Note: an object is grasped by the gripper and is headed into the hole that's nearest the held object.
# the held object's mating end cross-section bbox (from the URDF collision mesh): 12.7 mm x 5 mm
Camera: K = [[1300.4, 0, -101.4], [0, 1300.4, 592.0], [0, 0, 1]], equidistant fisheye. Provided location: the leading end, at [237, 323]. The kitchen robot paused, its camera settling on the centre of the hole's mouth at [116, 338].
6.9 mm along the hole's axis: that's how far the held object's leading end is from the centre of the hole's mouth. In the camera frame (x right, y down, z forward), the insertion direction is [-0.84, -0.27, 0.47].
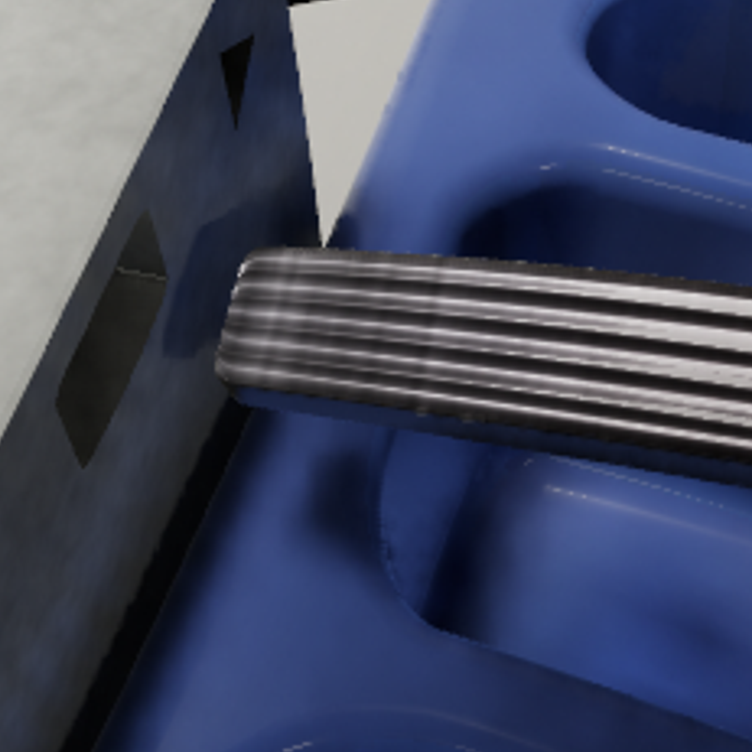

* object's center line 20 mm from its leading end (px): [495, 351]
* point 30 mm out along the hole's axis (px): [524, 435]
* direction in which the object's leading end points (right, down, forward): [-0.77, -0.18, 0.61]
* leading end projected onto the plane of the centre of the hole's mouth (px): [154, 305]
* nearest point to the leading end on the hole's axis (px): [204, 357]

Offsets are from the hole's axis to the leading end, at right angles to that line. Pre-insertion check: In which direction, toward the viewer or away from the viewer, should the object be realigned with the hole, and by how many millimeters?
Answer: Toward the viewer, 6.4 mm

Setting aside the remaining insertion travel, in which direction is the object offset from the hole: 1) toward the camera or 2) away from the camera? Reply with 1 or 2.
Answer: 2

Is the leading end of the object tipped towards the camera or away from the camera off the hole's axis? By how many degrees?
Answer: 9 degrees away

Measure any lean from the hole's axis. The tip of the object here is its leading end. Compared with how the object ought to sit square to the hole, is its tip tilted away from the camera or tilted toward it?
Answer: Away from the camera

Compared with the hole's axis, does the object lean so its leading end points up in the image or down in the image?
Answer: down

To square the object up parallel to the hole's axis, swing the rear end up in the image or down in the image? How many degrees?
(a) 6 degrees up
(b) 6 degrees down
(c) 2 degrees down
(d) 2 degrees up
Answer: b

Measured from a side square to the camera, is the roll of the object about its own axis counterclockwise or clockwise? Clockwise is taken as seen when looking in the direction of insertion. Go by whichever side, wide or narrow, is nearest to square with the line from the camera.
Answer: clockwise

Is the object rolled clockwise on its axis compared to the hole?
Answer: no

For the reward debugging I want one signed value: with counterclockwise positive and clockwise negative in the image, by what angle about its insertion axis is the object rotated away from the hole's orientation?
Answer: 10°

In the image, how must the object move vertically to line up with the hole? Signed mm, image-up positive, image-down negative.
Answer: -3.0 mm

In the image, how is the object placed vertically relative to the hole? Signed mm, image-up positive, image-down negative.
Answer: +3.0 mm
